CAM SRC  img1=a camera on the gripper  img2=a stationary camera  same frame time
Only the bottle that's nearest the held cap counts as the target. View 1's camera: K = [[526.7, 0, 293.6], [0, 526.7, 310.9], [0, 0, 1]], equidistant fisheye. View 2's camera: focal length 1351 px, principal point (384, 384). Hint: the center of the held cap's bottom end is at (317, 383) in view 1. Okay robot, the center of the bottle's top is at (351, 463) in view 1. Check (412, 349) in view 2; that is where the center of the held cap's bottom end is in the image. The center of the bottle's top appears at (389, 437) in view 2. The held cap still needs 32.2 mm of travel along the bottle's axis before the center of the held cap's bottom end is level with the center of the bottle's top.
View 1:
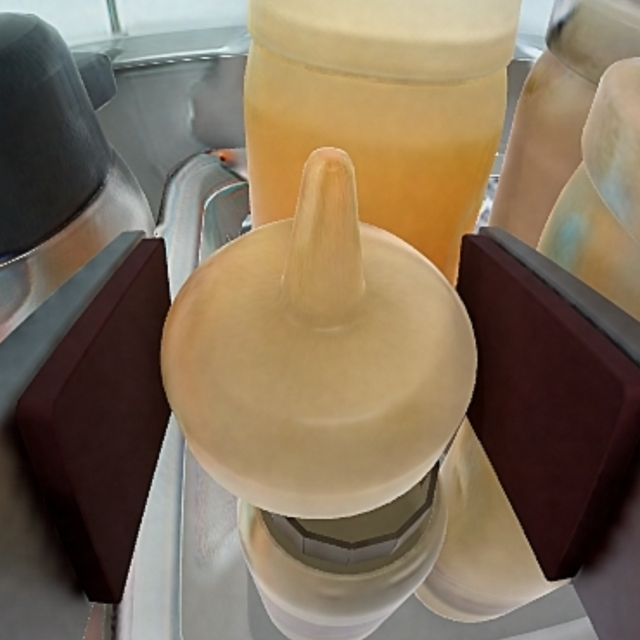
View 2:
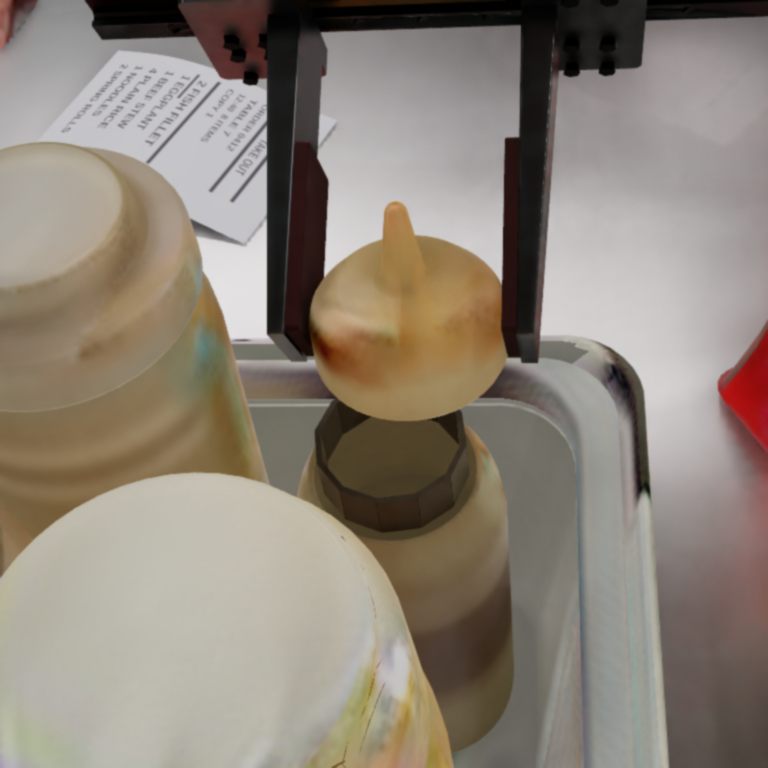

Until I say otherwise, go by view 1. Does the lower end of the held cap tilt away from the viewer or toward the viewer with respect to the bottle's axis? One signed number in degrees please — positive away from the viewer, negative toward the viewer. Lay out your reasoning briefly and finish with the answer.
If it were straight, the held cap would be seen about 34° from end-on
It's seen about 29° from end-on
Its tail end leans 34 - 29 = 5° toward the viewer, so its lower end points away from the viewer
Final answer: 5
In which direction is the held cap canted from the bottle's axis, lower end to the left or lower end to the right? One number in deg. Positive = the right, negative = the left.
-1
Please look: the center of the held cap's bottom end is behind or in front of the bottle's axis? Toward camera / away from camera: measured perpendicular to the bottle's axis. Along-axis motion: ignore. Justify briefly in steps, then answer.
View 1: lower end at (317, 383), bottle at (351, 463)
View 2: lower end at (412, 349), bottle at (389, 437)
Let g be the gap along the axis, d the offset away from view 1's camera, and s the offset to the right in view 1
s ≈ -7.3 mm
In view 1 it looks 10.9 mm out along the axis: 0.43 g + 0.9 d + 0.07 s = 10.9
In view 2 it looks 18.3 mm out along the axis: 0.57 g - 0.76 d + 0.3 s = 18.3
Solving: g = 32.3 mm, d = -2.7 mm
Final answer: in front
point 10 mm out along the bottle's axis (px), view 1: (355, 440)
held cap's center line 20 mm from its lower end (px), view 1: (322, 301)
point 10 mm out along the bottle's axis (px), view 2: (386, 413)
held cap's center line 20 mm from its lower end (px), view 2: (404, 283)
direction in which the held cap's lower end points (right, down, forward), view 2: [0.10, 0.66, 0.74]
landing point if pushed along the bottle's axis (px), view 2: (422, 433)
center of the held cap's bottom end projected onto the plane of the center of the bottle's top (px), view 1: (314, 471)
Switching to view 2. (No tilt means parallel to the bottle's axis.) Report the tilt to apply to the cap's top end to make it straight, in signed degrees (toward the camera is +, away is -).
+5°
